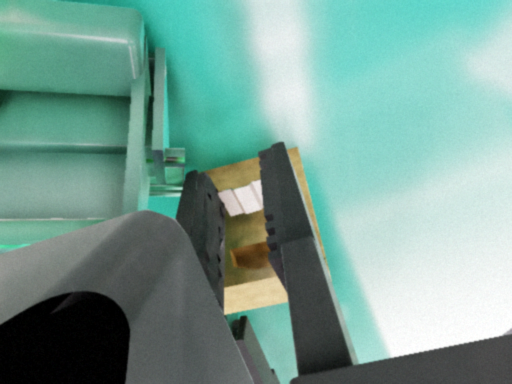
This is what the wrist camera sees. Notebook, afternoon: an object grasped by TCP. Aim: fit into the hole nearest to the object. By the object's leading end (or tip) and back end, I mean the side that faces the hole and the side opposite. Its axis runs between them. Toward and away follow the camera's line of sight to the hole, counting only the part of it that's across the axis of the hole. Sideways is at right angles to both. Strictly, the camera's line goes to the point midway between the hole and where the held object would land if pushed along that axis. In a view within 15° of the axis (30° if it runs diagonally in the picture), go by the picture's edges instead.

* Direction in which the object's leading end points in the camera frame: [0.34, 0.70, 0.63]
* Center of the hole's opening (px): (265,254)
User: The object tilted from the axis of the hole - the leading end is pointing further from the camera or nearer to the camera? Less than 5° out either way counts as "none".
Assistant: Nearer
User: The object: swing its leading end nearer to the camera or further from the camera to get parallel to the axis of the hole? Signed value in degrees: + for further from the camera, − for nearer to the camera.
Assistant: 14
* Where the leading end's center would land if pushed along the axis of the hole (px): (265,227)
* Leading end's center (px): (256,207)
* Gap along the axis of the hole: 12.5 mm
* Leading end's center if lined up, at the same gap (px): (255,235)
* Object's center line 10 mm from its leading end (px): (243,183)
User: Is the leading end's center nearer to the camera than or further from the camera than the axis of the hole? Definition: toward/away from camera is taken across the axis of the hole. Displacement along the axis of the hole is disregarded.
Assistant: Further
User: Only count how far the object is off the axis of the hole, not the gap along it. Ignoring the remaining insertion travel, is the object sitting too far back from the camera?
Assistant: Yes.
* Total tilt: 14°
